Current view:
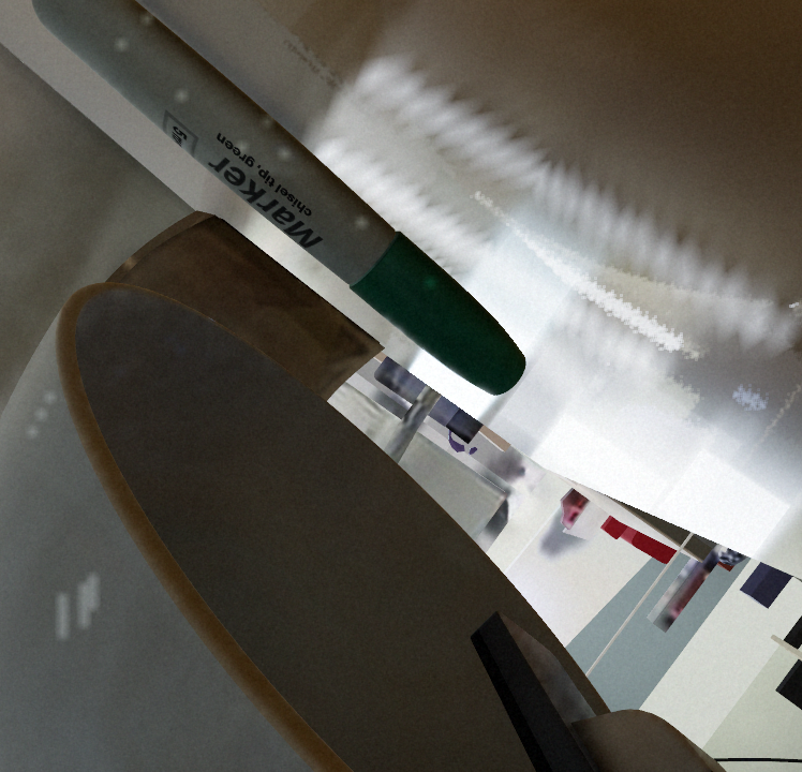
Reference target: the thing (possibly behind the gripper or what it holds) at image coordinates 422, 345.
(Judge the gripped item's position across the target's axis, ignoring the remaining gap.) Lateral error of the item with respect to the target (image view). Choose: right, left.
Right
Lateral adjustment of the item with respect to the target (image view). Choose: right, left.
Left
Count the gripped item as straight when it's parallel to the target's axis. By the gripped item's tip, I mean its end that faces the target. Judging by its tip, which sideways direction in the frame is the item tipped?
Right
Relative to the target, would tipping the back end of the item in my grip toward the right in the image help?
Yes
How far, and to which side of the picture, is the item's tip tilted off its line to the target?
7.4° to the right
